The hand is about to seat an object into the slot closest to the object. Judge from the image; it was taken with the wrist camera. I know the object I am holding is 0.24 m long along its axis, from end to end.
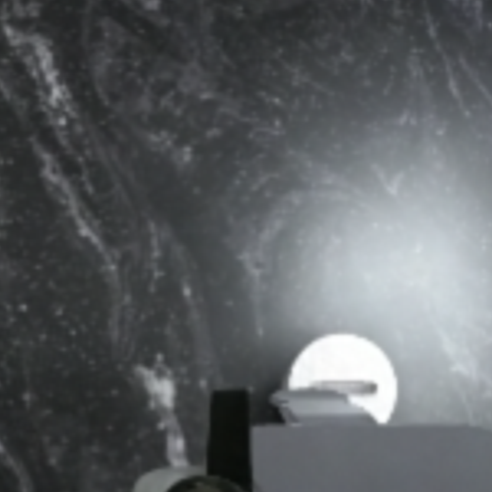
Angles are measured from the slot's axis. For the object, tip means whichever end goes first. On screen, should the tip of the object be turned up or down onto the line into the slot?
down
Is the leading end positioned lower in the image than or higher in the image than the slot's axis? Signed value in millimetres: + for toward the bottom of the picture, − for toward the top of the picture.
1
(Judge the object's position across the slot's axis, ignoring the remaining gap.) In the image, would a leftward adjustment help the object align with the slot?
No
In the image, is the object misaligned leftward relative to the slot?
Yes
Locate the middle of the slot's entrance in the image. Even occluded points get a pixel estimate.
(343, 388)
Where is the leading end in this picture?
(304, 391)
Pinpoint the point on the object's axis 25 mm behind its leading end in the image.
(312, 398)
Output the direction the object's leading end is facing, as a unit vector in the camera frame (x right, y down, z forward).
[0.01, -0.02, 1.00]
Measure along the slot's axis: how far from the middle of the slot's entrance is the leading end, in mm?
Can't tell exactly from nearly end-on: about 0 to 7 mm. A side view would settle it.
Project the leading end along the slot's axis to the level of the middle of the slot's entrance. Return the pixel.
(304, 391)
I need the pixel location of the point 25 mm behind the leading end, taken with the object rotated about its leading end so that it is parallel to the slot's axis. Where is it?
(313, 383)
